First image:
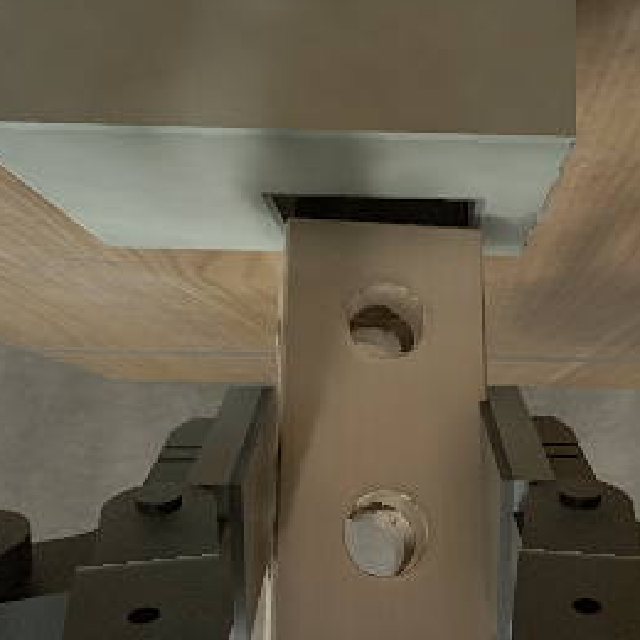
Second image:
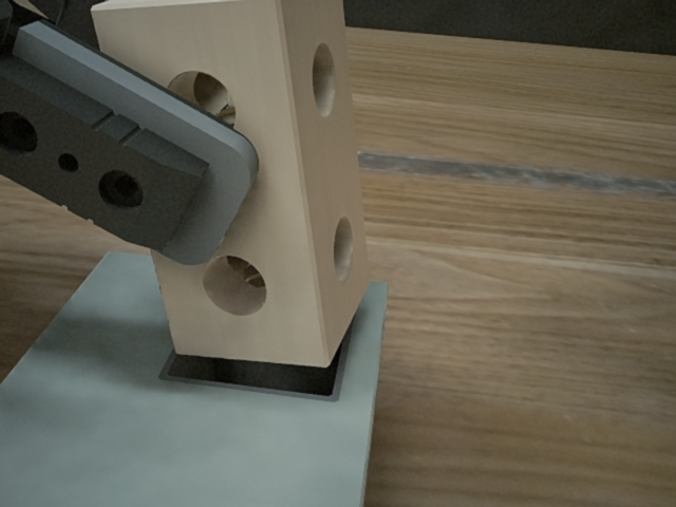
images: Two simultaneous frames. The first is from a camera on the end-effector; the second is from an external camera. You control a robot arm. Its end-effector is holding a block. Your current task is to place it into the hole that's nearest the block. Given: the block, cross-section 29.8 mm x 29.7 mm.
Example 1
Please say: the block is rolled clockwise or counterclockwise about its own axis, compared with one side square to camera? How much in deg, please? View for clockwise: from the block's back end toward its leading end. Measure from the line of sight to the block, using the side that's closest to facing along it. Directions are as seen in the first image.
7° clockwise
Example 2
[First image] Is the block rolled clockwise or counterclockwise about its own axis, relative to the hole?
clockwise
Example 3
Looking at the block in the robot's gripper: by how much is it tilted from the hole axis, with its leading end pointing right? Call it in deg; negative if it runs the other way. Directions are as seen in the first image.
-1
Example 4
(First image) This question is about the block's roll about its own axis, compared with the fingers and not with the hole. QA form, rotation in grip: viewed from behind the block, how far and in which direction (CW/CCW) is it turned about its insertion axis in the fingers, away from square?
7° CW
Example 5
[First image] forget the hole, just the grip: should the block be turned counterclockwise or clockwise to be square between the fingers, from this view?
counterclockwise
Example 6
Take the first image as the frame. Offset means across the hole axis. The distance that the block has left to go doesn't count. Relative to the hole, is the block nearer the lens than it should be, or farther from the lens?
Farther
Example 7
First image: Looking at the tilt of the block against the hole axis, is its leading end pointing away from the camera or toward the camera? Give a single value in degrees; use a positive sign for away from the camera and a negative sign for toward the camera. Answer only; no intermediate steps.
+10
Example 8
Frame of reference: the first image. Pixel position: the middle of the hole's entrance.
[377, 223]
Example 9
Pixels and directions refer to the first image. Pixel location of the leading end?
[374, 258]
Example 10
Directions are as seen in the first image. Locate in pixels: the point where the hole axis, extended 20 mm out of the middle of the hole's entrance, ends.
[374, 345]
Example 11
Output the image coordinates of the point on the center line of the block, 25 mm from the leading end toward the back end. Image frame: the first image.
[373, 407]
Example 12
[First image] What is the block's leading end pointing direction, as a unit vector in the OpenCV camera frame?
[-0.02, -0.94, 0.35]
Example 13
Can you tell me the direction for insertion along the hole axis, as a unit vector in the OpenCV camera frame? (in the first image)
[0.01, -0.98, 0.19]
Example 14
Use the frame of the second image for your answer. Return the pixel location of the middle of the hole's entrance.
[265, 336]
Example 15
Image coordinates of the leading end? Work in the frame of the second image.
[278, 317]
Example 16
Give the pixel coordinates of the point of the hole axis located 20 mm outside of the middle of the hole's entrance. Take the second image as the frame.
[267, 249]
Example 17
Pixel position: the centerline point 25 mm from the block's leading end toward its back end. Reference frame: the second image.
[258, 199]
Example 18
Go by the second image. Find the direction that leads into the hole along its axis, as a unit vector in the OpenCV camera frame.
[-0.06, 0.86, 0.50]
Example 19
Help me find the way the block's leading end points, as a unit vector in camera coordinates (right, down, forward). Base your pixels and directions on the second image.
[0.10, 0.89, 0.45]
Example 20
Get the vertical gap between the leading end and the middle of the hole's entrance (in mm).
5
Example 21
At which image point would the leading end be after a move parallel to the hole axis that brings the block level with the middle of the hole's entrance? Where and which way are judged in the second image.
[277, 339]
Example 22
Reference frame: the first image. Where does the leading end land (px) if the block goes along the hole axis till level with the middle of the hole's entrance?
[375, 226]
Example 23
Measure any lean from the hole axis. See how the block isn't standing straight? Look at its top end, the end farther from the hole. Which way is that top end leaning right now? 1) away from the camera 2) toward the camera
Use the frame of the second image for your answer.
1
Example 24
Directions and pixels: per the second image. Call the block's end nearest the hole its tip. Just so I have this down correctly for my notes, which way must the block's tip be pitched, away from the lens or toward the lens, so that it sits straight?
Away
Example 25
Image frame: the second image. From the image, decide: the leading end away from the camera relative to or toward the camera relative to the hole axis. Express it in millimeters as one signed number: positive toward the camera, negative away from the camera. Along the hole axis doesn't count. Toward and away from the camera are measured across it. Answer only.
+1
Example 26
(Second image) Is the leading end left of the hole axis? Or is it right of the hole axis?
right
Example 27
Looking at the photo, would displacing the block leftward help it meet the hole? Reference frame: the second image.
Yes
